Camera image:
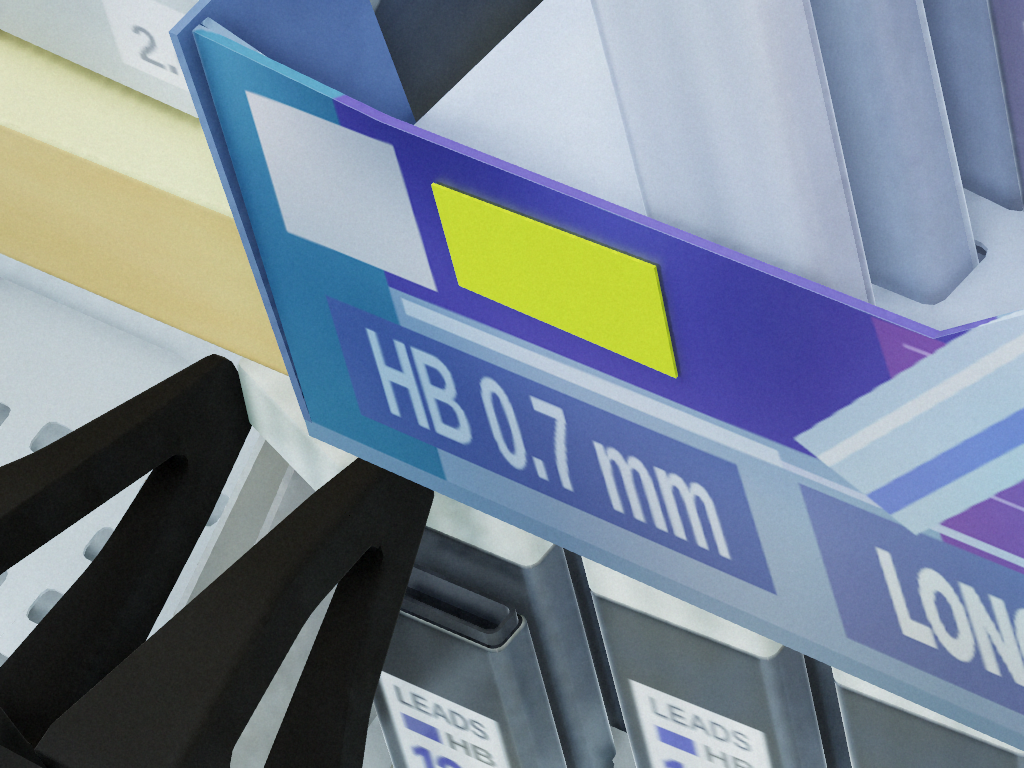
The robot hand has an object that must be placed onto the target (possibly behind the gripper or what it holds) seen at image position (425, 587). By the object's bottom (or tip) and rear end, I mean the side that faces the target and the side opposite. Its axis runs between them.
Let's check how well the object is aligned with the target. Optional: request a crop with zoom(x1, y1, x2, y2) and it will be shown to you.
zoom(30, 158, 640, 768)
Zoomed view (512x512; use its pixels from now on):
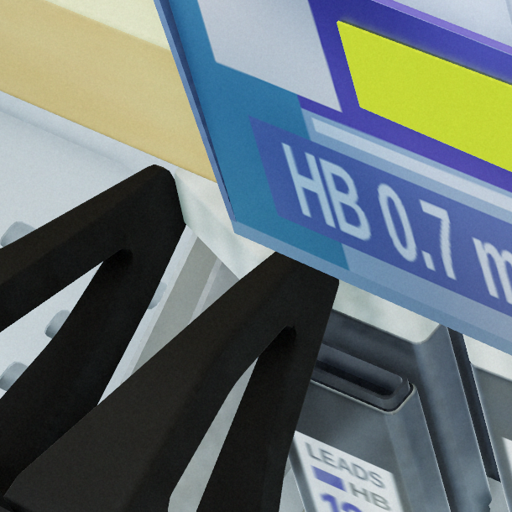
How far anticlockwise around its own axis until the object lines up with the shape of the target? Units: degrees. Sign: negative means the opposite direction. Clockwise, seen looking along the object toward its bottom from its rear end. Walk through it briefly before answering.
Across its bottom, its midline runs from (225, 266) to (265, 245)
Matched to the target, that would run from (231, 270) to (260, 242)
So it's rolled about 20° clockwise
=> 20
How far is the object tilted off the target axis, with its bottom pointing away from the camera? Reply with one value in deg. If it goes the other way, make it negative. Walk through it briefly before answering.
Bottom at (245, 256)
10 mm back along its center line: (236, 213)
If it were straight, that would be at (233, 215)
The difference has a component of 1.5 px further from the camera
At about 3.93 px/mm, that's 1.5 / 3.93 = 0.4 mm
Its rear end leans asin(0.4 / 10) = 2° that way, so its bottom points nearer to the camera
=> -2
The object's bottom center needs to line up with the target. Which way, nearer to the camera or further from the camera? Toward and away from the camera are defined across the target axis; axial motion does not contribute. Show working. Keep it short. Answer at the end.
Bottom at (245, 256), target at (332, 360)
Gap along the axis ≈ 19.4 mm
Pushed straight on, it lands at (269, 332)
Its miss has a component of 45.2 px further from the camera
Scale that way ≈ 4.0 px/mm
Offset = 45.2 / 4.0 = 11.3 mm
=> Nearer
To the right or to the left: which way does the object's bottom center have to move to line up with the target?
Right
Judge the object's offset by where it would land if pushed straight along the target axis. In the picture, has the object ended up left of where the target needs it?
Yes
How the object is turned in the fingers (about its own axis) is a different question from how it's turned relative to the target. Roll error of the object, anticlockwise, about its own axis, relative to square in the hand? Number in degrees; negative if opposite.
-19
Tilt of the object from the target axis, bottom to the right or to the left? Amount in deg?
Left, 4°
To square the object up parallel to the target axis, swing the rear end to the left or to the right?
Left
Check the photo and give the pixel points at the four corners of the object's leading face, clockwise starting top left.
(180, 219), (220, 199), (313, 293), (272, 314)
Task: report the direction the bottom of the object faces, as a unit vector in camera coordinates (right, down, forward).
[0.12, 0.75, 0.65]
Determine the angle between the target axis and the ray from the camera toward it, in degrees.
45°
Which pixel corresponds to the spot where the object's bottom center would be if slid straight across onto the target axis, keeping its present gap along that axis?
(309, 284)
